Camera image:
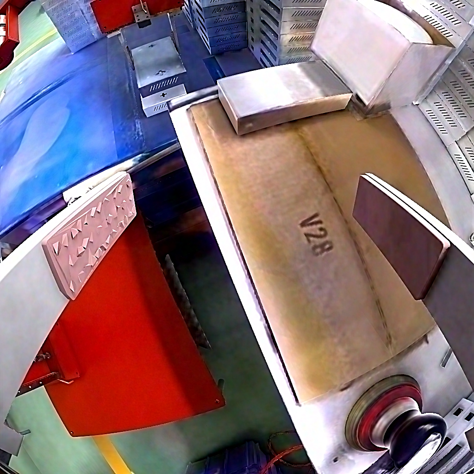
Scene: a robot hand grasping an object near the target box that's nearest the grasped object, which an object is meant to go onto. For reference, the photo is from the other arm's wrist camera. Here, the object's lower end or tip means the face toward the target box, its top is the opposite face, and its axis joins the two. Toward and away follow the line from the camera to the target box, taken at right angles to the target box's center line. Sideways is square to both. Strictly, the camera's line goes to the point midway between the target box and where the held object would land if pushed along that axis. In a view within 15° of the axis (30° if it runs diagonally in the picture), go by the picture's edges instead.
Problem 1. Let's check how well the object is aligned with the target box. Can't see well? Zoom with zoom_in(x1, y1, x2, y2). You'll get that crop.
zoom_in(110, 20, 240, 150)
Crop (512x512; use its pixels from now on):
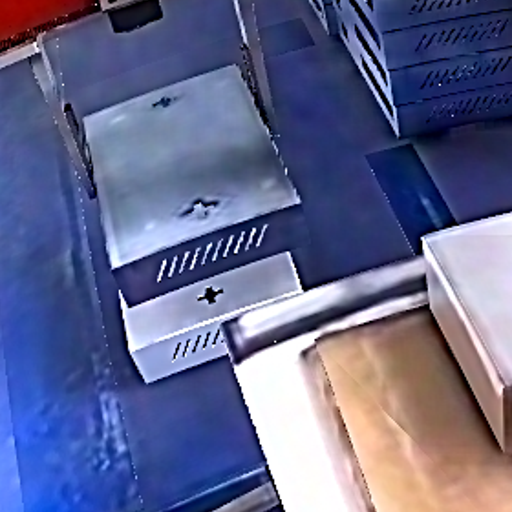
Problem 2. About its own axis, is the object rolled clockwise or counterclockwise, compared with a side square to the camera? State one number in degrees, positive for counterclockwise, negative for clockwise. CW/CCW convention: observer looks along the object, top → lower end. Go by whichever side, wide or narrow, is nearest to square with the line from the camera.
-1
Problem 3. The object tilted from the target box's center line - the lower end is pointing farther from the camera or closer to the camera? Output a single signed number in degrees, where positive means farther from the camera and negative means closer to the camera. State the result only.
-2
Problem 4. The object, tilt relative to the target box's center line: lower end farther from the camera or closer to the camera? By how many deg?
Closer, 2°
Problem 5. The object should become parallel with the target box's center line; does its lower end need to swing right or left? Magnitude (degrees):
Right, 1°
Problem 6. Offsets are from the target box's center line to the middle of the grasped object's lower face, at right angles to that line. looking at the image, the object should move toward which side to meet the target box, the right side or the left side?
the left side
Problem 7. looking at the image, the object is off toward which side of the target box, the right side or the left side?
the right side
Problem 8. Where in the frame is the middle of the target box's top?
[191, 227]
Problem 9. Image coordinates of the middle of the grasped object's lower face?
[192, 190]
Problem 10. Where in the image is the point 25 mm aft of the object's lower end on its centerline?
[180, 155]
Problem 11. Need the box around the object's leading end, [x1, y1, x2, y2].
[96, 99, 311, 308]
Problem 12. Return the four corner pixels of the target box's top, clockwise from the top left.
[100, 180], [247, 129], [303, 290], [128, 352]
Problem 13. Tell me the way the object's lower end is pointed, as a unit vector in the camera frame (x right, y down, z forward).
[0.02, 0.23, 0.97]
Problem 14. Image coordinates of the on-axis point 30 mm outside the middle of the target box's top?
[177, 189]
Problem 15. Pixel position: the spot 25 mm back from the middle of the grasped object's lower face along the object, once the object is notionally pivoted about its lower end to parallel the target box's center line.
[179, 156]
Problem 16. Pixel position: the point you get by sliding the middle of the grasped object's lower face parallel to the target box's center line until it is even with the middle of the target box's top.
[204, 224]
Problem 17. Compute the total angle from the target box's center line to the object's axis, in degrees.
3°
